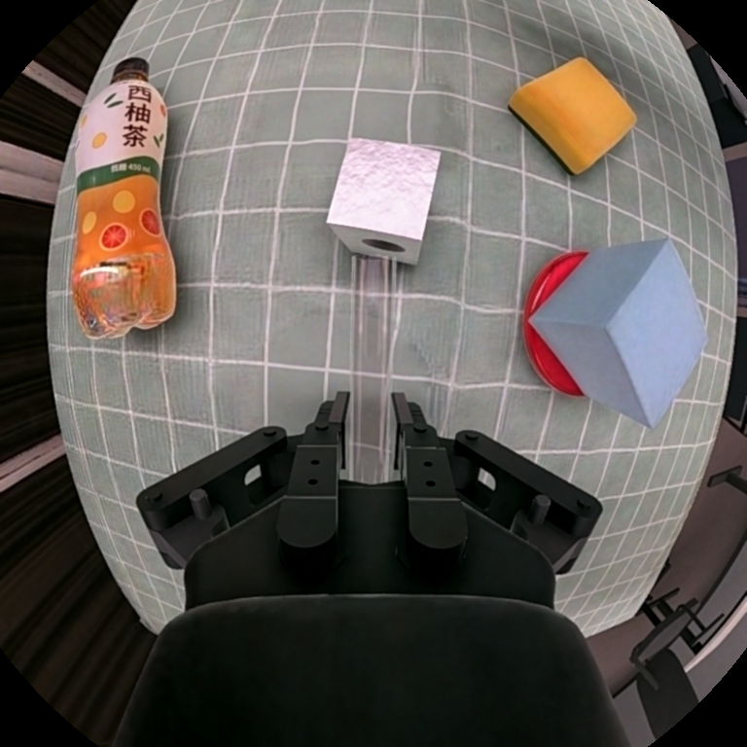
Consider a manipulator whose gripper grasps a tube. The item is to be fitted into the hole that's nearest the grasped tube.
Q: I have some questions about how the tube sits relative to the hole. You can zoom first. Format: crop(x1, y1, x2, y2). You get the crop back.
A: crop(280, 190, 520, 430)
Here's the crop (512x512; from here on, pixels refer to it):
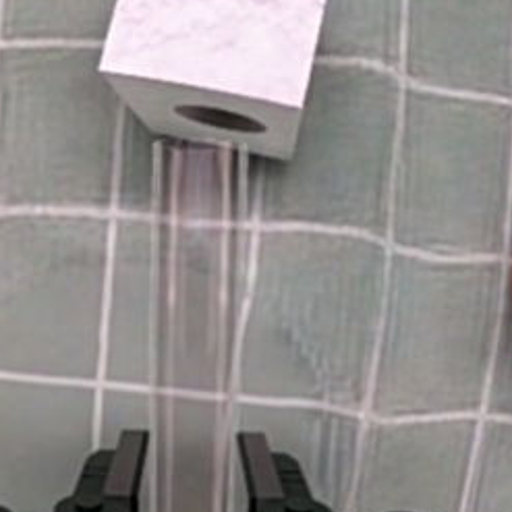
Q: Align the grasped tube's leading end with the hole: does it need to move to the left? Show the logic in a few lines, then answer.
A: Leading end at [200, 144], hole at [220, 119]
Gap along the axis ≈ 6.7 mm
Pushed straight in, it lands at [207, 114]
Its miss has a component of 13.4 px to the left
Scale that way ≈ 4.64 px/mm
Offset = 13.4 / 4.64 = 2.9 mm
Answer: No
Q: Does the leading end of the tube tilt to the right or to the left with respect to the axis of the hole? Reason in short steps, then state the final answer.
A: Leading end at [200, 144]
50 mm back along its center line: [194, 373]
If it were straight, that would be at [150, 369]
The difference has a component of 44.5 px to the right
At about 4.57 px/mm, that's 44.5 / 4.57 = 9.7 mm
Its rear end leans asin(9.7 / 50) = 11° that way, so its leading end points to the left
Answer: Left
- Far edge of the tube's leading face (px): [199, 150]
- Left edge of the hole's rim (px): [173, 109]
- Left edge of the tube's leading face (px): [154, 143]
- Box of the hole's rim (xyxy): [173, 104, 267, 132]
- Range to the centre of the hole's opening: 15.2 cm
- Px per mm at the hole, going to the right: 4.6
